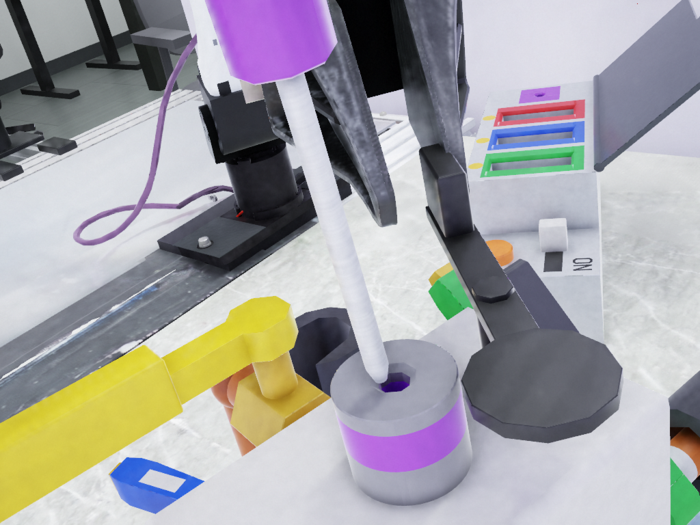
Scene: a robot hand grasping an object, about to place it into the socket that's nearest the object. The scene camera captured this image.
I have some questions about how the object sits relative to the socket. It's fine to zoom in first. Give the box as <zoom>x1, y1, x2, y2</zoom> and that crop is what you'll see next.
<zoom>250, 250, 460, 460</zoom>
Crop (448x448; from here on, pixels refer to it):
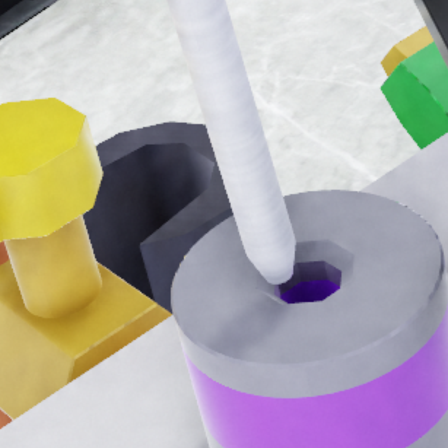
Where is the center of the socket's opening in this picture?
(305, 271)
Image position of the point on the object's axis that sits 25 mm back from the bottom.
(218, 73)
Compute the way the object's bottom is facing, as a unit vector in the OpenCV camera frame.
[0.25, 0.82, 0.52]
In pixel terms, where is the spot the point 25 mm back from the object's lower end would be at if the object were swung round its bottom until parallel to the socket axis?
(230, 63)
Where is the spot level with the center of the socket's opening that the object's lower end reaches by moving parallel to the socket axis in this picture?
(284, 295)
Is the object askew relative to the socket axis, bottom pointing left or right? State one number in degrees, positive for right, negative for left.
2.9
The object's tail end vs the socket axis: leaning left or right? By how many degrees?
left, 2.9°
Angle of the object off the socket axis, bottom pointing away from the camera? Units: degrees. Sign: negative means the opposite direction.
2.5
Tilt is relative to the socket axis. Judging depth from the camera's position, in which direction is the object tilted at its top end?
Toward the camera's position
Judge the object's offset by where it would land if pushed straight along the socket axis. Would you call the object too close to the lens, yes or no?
Yes
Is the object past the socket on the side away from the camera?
No
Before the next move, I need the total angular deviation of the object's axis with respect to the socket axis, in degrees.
3.8°
